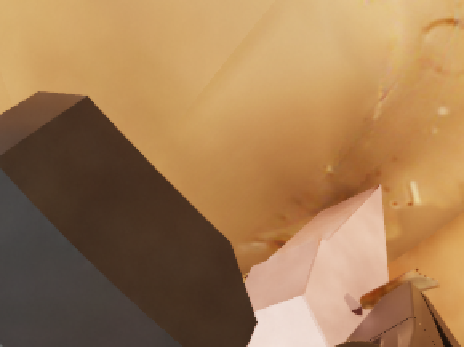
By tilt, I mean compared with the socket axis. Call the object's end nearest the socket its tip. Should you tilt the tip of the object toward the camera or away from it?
away
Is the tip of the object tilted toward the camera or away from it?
toward
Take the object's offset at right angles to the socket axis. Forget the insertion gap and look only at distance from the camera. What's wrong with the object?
Too far from the camera.
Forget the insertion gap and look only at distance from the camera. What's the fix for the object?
Move it toward the camera.
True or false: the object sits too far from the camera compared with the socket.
True
